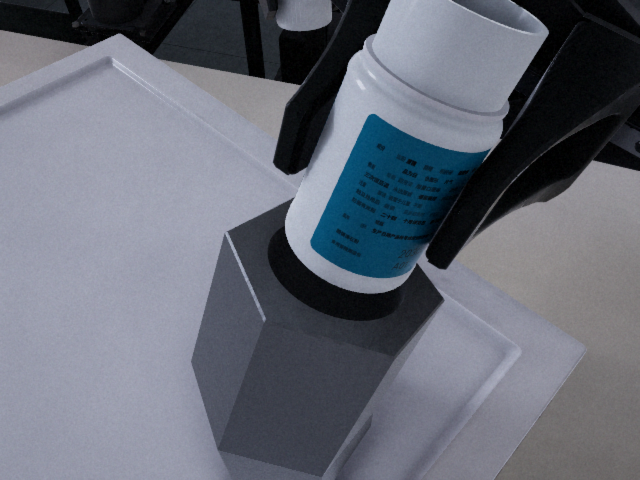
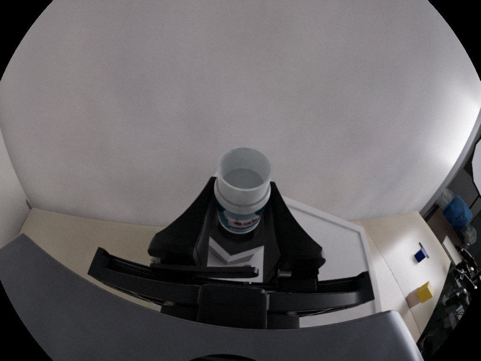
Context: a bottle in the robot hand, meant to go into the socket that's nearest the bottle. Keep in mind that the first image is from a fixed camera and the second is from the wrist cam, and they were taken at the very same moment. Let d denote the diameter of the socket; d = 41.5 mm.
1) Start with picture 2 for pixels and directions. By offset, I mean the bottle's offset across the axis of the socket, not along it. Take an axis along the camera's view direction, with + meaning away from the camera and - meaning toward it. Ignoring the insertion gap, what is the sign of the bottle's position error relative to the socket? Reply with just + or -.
+

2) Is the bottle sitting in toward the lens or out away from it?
out

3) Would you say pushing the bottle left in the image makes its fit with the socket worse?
Yes

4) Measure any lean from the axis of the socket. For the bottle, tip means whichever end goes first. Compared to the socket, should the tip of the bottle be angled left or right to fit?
Left.

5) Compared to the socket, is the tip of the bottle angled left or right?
Right.

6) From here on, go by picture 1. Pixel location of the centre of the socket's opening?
(338, 265)

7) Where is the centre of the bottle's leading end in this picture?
(346, 246)

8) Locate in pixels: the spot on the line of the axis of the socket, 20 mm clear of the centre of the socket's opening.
(362, 210)

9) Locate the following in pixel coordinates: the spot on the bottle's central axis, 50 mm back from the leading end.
(433, 81)

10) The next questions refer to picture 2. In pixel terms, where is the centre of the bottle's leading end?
(239, 214)

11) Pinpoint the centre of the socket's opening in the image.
(238, 220)

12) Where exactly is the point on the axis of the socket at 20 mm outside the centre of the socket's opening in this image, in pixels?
(241, 212)

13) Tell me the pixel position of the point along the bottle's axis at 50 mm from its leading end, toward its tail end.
(242, 184)

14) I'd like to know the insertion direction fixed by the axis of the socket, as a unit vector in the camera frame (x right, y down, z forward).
[-0.11, 0.52, 0.85]

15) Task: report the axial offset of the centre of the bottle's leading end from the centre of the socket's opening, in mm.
9 mm

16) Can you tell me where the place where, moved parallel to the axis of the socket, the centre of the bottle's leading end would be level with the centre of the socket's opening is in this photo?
(238, 217)

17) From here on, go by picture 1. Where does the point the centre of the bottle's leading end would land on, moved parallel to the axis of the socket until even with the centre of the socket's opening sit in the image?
(336, 270)

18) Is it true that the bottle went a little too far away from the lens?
No

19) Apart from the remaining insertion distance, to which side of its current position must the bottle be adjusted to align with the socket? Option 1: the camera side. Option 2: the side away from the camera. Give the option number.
2
